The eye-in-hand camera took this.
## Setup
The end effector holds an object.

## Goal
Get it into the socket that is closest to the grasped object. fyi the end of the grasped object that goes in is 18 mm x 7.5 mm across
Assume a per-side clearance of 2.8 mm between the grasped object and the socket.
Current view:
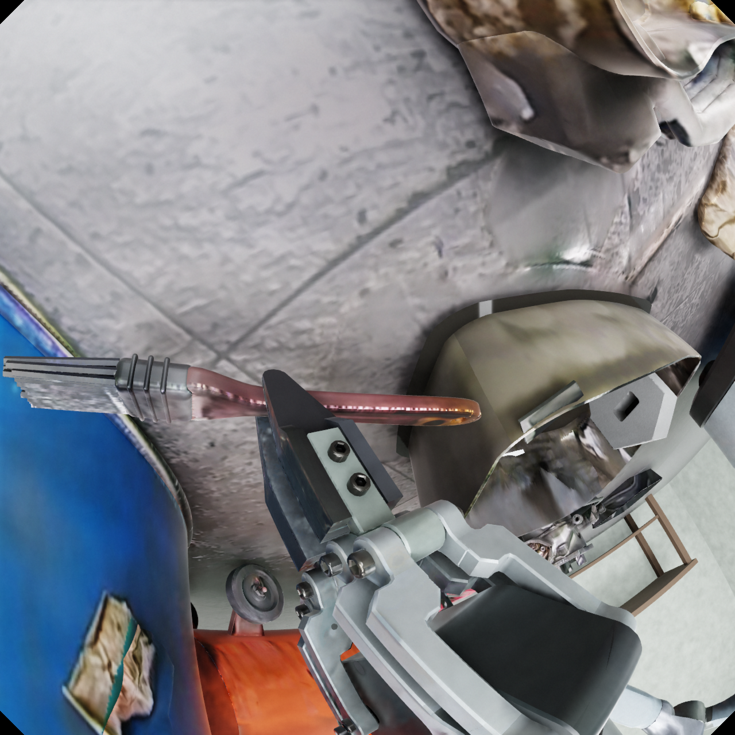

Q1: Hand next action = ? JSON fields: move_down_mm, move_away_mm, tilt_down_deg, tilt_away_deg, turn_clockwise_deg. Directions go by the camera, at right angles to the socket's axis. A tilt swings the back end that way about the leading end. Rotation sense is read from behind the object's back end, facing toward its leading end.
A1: {"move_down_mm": -10.6, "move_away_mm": -12.3, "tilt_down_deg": -1, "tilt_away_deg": 0, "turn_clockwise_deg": -22}

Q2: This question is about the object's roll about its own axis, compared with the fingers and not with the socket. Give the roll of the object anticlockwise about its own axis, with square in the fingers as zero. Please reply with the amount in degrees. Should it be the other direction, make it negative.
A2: -22

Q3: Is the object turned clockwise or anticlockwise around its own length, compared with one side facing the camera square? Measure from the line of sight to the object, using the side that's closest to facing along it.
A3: anticlockwise
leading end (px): (476, 413)
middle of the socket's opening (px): (625, 406)
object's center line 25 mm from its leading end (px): (435, 411)
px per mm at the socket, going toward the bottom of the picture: 1.3
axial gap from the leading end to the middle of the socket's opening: 163.4 mm
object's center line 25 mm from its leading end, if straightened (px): (435, 410)
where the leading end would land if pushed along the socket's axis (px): (611, 418)
